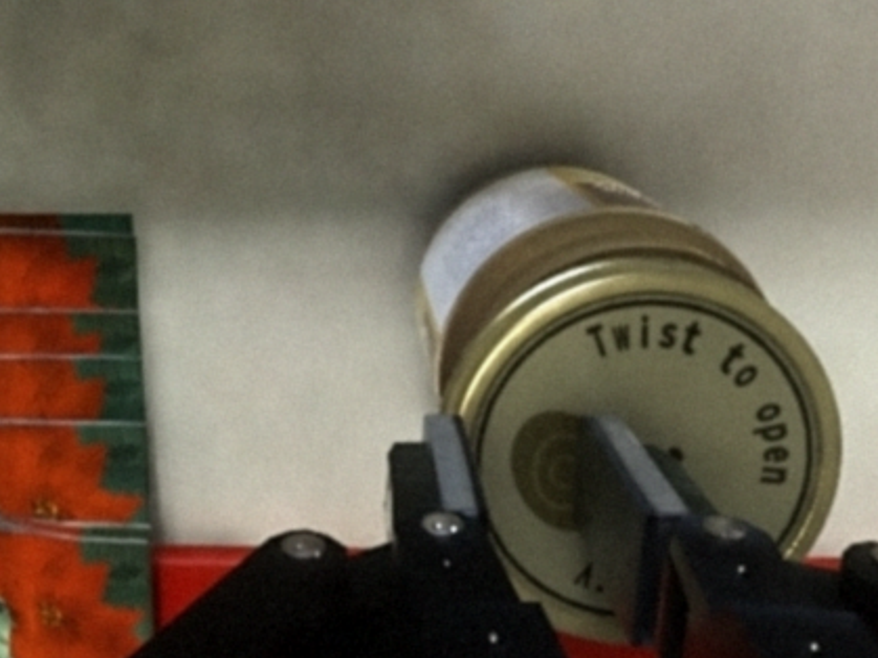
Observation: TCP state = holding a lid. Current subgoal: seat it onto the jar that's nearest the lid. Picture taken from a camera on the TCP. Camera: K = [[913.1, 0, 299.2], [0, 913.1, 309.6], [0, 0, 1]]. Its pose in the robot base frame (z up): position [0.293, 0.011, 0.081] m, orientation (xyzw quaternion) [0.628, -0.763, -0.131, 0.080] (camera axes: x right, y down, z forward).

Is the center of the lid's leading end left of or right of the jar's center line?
left
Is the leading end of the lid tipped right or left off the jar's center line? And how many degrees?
1° left
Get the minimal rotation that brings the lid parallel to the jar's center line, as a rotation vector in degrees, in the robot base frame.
[-2, -8, 0]
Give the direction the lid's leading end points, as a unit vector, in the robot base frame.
[-0.13, 0.04, -0.99]
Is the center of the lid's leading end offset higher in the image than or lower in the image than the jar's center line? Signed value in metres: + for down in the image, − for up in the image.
0.003
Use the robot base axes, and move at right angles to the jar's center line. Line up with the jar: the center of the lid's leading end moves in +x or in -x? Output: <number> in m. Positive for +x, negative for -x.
0.002
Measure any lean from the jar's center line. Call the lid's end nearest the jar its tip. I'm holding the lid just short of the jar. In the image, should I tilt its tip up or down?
Up
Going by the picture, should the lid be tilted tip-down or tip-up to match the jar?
tip-up
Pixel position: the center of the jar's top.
(628, 405)
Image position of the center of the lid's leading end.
(627, 448)
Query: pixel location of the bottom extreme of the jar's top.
(611, 550)
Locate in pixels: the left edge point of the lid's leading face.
(433, 445)
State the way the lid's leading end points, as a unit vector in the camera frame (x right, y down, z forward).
[0.03, -0.17, 0.99]
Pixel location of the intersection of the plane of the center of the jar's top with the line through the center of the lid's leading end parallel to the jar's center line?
(607, 419)
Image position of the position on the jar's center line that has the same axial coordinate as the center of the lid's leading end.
(650, 434)
